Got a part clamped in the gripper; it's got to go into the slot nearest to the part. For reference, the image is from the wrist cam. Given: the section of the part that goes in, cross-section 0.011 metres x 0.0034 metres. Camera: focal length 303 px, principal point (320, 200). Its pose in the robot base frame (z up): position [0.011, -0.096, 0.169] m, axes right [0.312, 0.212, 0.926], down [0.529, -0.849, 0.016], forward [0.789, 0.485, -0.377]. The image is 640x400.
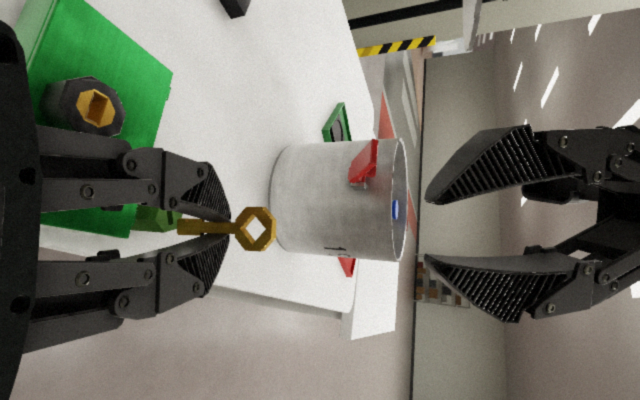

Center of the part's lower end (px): (177, 226)
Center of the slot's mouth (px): (170, 216)
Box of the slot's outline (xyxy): [166, 206, 173, 225]
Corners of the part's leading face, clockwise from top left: (176, 218), (179, 218), (178, 233), (175, 234)
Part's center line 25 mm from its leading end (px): (206, 227)
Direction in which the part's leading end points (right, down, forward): [-0.92, 0.01, 0.38]
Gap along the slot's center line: 4.5 mm
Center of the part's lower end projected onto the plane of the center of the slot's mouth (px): (172, 226)
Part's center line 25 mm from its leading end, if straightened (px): (206, 228)

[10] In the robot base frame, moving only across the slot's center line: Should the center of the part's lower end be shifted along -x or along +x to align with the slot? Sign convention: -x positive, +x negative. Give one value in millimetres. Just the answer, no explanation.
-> +5.4

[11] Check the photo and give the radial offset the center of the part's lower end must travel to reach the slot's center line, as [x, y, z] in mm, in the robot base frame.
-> [-5.4, 4.7, 0.0]

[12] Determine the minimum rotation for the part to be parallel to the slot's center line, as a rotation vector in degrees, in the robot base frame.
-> [1, 1, 0]

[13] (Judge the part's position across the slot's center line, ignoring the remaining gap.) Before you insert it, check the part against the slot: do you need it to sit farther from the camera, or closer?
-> Closer

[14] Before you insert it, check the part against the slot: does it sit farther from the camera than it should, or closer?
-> Farther

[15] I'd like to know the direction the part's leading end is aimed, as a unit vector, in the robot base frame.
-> [0.02, -0.02, -1.00]

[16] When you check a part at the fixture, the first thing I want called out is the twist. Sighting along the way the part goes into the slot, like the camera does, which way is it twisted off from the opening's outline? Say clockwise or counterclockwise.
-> clockwise

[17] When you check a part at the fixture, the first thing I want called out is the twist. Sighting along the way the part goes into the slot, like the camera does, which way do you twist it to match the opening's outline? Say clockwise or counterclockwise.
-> counterclockwise

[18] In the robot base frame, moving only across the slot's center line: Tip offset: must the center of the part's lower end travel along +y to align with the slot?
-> Yes

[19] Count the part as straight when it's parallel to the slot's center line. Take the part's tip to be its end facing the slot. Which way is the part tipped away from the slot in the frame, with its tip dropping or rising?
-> dropping

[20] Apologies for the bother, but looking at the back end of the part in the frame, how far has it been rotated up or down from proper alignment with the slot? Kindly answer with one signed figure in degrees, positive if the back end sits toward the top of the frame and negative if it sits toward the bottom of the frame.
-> +1.5°

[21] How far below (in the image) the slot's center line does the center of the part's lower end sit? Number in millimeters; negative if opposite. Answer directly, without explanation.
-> +6.6

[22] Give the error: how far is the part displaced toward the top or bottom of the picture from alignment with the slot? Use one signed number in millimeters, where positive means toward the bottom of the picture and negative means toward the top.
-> +6.6 mm

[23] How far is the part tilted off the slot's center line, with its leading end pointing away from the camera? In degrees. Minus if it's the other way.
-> +0.6
